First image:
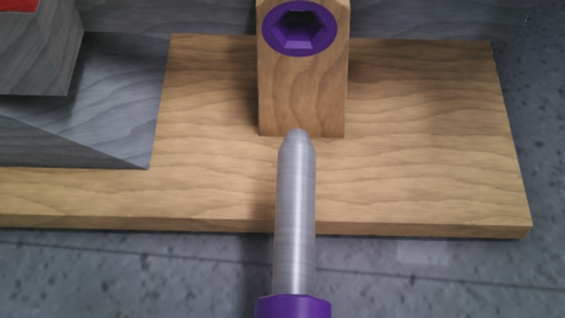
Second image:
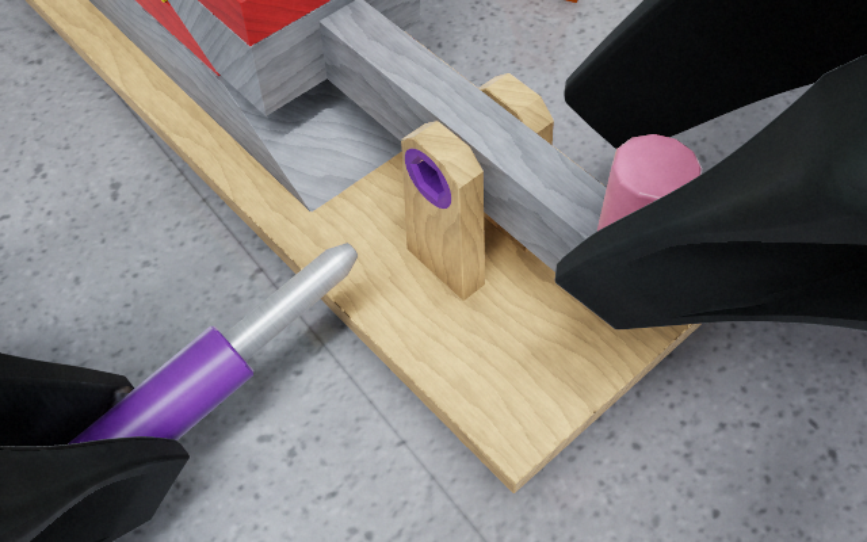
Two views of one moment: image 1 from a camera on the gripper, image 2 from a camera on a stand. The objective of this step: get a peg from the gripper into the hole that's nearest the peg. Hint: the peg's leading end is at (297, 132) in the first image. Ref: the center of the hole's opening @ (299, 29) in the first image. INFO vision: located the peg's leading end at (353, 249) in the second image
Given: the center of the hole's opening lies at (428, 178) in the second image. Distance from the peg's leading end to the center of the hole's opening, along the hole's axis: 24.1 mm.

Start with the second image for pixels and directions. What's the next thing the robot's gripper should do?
Tilt the peg's rear end 4.6° up in the image and 9.1° towards the camera, pivoting on its leading end. Move the peg 3.3 mm up in the image and 5.6 mm towards the camera. Then push it straight in.
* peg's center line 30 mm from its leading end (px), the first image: (293, 270)
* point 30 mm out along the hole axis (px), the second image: (331, 246)
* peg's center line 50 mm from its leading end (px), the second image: (186, 388)
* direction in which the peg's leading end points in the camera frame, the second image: [0.74, -0.64, 0.21]
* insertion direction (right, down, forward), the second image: [0.74, -0.56, 0.37]
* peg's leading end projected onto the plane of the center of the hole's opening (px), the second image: (428, 195)
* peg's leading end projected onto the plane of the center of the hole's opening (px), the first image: (298, 50)
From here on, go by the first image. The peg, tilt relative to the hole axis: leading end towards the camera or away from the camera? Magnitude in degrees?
towards, 10.1°
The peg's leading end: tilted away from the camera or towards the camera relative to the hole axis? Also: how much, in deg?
towards, 10.1°
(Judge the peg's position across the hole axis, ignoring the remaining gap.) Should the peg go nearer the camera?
Yes
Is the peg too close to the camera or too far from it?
Too far
